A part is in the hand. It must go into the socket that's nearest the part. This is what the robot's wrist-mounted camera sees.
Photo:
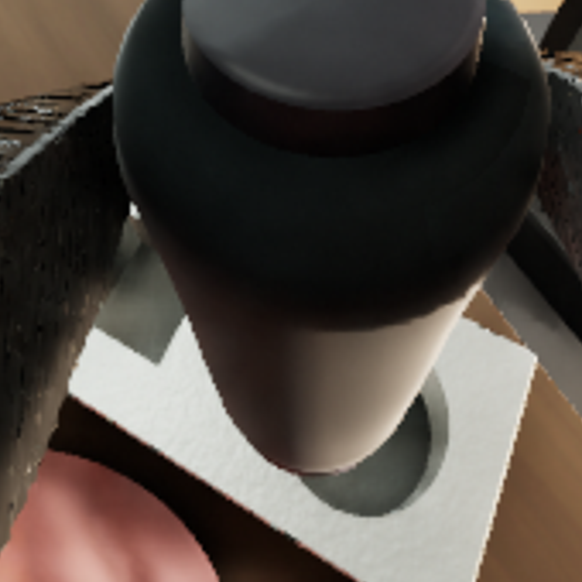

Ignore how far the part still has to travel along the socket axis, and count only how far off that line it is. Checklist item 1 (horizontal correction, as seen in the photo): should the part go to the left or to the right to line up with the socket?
Right

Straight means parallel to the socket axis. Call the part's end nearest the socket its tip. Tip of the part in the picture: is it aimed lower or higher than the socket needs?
lower

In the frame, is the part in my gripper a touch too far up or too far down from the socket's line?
up
